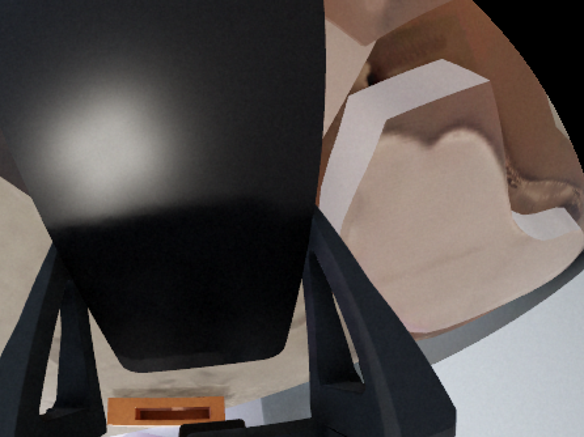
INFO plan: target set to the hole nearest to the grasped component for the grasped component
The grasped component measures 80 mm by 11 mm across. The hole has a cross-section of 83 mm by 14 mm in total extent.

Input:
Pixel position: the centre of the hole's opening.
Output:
(172, 413)
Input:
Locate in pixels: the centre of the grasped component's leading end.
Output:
(203, 357)
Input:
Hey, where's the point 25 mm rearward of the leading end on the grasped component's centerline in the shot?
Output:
(199, 329)
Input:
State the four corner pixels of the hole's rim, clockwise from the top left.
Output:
(135, 407), (210, 406), (210, 418), (135, 420)
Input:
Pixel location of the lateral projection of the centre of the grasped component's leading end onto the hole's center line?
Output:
(146, 384)
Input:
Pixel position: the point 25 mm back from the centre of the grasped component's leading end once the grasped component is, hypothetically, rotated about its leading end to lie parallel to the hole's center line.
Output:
(204, 342)
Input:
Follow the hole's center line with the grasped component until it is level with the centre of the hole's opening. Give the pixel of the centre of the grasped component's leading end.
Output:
(199, 401)
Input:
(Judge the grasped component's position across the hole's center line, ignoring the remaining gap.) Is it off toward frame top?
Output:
Yes
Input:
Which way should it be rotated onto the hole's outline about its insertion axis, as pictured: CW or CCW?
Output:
CW
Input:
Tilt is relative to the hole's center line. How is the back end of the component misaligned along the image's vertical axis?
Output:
Tilted up
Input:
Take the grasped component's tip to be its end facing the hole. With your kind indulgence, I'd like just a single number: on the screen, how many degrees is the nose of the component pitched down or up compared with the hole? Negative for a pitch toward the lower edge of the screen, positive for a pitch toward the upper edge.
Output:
-15°
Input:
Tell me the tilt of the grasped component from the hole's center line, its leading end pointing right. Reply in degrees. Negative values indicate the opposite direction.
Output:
5
